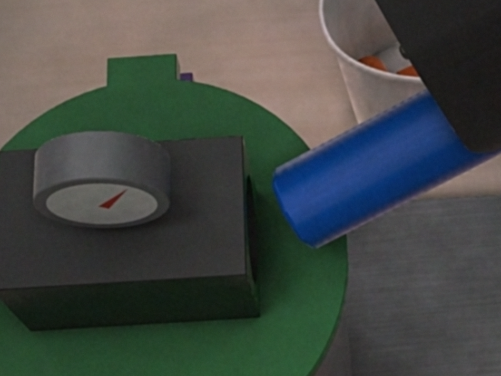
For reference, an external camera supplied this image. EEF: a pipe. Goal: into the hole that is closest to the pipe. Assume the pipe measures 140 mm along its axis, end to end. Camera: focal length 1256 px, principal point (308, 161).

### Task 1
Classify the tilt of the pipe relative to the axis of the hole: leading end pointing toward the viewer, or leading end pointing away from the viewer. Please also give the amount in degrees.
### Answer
Away, 10°

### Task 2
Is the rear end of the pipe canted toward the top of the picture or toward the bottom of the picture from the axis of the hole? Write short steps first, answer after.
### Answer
Leading end at (291, 210)
30 mm back along its center line: (391, 158)
If it were straight, that would be at (404, 203)
The difference has a component of 44.9 px toward the top of the picture
At about 3.81 px/mm, that's 44.9 / 3.81 = 11.8 mm
Its rear end leans asin(11.8 / 30) = 23° that way, so its leading end points toward the bottom of the picture
Answer: Up
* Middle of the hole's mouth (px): (251, 229)
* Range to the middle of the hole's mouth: 33.6 cm
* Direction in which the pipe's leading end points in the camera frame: [-0.87, 0.46, 0.19]
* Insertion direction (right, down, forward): [-1.00, 0.07, 0.04]
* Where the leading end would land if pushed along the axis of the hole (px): (250, 213)
